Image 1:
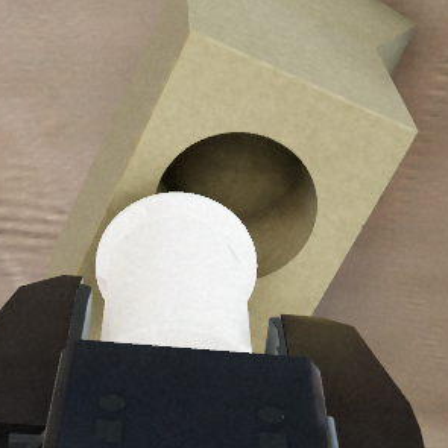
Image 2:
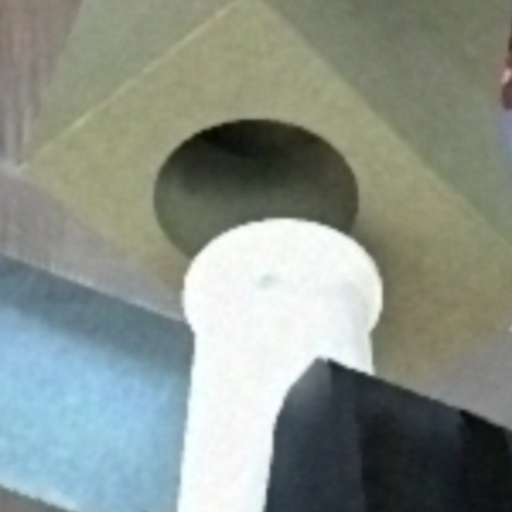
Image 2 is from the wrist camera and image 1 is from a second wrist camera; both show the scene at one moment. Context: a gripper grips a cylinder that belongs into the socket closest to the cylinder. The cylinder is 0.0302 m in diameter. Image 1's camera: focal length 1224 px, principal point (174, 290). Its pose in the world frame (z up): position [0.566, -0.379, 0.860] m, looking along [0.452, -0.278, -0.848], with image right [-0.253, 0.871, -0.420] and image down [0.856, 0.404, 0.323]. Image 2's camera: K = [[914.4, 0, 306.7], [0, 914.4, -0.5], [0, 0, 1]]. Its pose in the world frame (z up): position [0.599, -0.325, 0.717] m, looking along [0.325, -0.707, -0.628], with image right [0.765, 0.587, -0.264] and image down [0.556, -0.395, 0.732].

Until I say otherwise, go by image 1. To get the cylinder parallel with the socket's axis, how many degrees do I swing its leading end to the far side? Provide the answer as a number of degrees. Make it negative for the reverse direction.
0
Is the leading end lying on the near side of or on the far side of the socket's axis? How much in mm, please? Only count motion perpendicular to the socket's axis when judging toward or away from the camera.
far side, 8.7 mm
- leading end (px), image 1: (176, 265)
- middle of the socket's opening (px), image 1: (235, 209)
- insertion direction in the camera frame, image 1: [-0.01, -0.47, 0.88]
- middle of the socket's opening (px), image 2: (256, 202)
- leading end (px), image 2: (283, 292)
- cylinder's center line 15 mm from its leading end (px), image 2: (282, 375)
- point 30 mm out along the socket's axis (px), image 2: (250, 369)
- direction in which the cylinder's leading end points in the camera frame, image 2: [-0.02, -0.49, 0.87]
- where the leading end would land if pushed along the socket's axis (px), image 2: (283, 271)
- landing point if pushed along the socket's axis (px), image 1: (176, 255)
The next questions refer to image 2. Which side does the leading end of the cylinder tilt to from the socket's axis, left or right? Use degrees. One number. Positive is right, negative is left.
0
